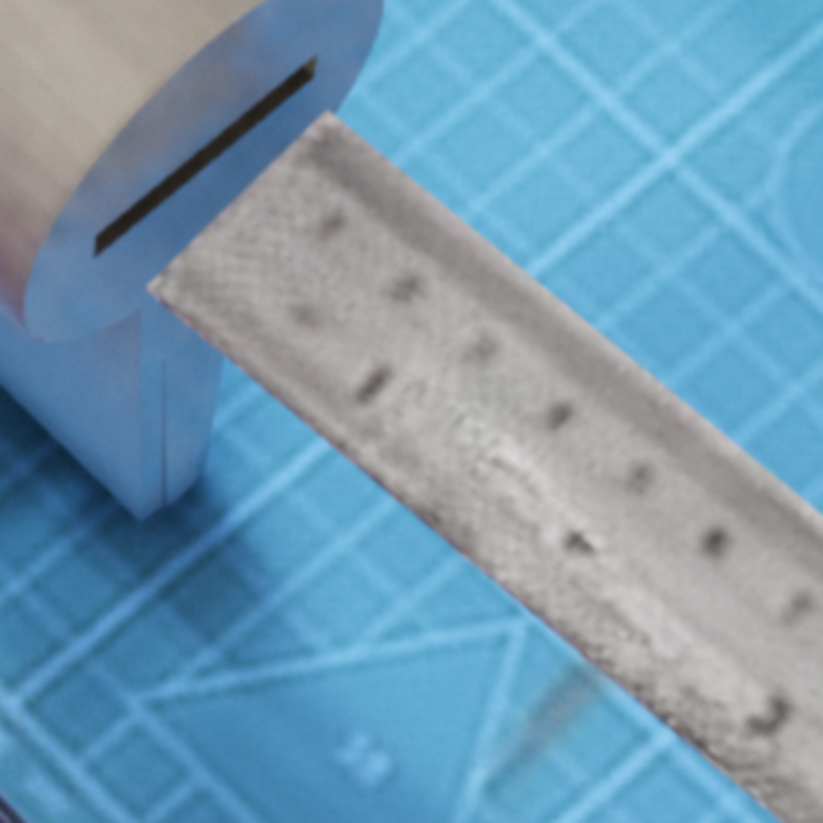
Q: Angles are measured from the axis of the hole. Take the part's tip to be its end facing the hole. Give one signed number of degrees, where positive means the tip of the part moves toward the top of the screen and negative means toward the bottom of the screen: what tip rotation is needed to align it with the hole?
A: 4
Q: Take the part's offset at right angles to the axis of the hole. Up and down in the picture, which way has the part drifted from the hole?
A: Down
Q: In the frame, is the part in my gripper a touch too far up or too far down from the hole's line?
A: down
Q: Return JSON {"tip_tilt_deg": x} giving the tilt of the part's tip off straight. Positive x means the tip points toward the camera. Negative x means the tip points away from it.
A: {"tip_tilt_deg": 2}
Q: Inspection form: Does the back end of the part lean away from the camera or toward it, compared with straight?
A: The back end leans 2° away from the camera.
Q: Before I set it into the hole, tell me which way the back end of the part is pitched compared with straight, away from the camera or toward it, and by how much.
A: Away from the camera by 2°
